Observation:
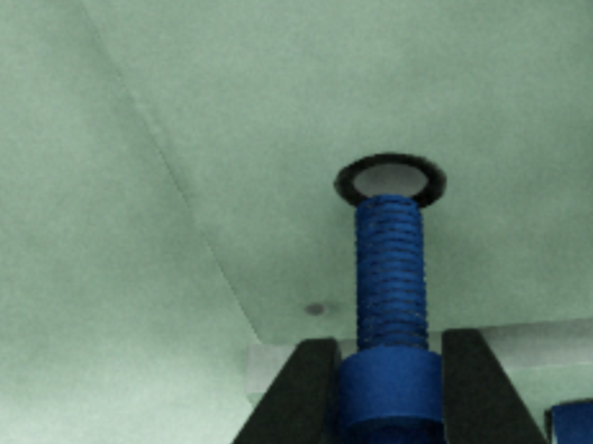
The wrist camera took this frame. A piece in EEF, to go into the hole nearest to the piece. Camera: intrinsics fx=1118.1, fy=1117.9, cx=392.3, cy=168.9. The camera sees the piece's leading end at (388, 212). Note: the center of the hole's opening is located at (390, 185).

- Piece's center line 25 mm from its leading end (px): (395, 413)
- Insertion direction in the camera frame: [-0.04, -0.82, 0.57]
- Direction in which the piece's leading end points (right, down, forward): [-0.03, -0.82, 0.57]
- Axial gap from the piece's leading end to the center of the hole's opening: 1.2 mm
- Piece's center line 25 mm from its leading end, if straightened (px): (396, 413)
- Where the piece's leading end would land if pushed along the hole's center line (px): (388, 203)
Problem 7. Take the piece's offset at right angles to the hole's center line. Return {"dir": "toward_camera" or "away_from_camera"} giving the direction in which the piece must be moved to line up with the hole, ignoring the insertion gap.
{"dir": "toward_camera"}
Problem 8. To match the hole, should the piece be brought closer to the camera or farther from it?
Closer
